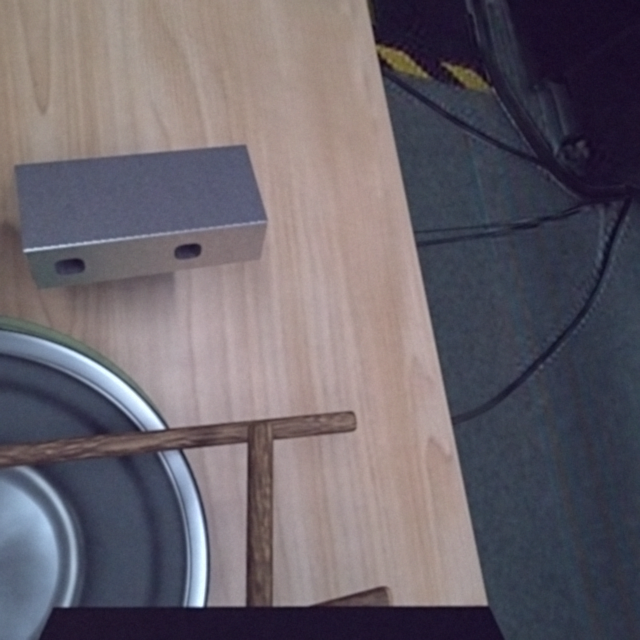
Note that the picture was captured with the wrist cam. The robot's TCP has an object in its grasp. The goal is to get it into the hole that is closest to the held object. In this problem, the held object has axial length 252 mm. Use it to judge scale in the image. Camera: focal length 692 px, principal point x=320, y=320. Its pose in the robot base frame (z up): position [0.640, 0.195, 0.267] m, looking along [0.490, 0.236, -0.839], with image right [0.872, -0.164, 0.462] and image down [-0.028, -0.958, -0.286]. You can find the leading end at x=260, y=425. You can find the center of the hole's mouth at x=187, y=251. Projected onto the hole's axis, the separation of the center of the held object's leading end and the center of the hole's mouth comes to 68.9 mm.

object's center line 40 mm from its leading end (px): x=259, y=572
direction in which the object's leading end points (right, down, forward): [-0.03, -0.89, 0.45]
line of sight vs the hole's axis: 57°
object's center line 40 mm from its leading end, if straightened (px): x=295, y=567
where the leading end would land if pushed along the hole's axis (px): x=212, y=231
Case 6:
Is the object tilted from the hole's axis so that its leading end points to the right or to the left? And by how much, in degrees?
right, 14°
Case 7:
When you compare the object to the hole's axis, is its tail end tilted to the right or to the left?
left
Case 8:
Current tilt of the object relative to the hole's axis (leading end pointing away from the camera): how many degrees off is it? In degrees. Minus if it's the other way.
1
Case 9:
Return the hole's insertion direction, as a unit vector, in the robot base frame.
[0.00, 0.97, -0.23]
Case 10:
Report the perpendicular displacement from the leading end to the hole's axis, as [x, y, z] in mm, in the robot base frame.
[-5.2, -2.7, -11.7]
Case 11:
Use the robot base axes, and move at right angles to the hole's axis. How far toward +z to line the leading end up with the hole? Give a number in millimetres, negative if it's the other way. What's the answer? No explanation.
-12
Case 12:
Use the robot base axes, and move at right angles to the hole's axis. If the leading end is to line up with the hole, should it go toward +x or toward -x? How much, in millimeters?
-x, 5 mm
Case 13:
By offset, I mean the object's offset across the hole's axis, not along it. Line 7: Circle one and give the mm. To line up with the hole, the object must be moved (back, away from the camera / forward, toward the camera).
Back, away from the camera, 9 mm
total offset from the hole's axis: 13 mm
